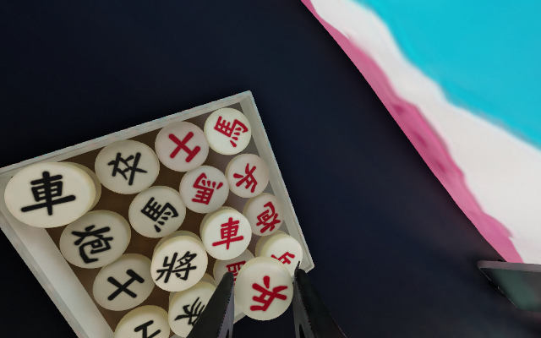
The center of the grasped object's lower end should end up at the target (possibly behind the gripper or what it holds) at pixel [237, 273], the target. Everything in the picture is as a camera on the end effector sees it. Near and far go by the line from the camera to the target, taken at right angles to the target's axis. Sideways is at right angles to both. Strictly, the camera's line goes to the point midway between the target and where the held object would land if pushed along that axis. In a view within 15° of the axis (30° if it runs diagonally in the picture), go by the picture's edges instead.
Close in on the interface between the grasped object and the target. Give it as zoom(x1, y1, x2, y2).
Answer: zoom(180, 198, 320, 338)
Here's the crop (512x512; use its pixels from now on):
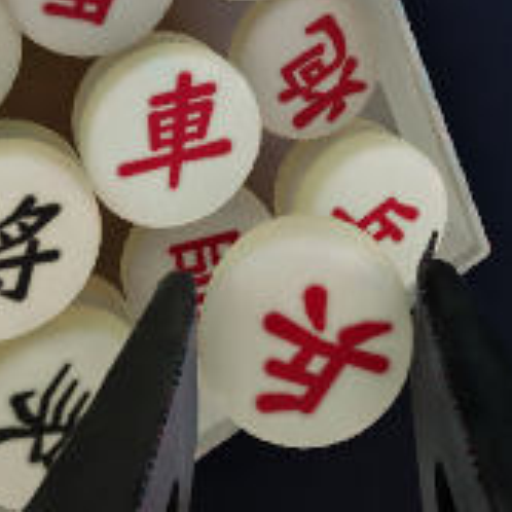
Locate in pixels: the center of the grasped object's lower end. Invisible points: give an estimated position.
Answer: [305, 307]
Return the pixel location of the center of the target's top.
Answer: [210, 276]
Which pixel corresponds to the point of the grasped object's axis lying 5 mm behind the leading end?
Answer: [305, 329]
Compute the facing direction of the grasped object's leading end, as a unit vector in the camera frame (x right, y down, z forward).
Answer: [-0.02, -0.04, 1.00]
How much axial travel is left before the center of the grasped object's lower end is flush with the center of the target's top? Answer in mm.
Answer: 29.4 mm
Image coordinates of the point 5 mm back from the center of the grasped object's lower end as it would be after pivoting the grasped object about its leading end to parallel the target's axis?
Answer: [320, 328]
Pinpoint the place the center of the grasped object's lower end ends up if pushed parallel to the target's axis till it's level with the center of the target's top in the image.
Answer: [240, 211]
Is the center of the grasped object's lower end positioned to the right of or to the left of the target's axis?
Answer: right
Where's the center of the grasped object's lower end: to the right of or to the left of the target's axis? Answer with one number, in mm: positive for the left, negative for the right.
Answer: -9.1
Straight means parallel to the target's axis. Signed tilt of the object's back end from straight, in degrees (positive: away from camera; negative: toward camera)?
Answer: -13°
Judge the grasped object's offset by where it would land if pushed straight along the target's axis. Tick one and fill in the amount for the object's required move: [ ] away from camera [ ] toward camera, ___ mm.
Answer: Away from camera, 6.5 mm
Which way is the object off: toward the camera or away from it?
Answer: Toward the camera, 6.5 mm.
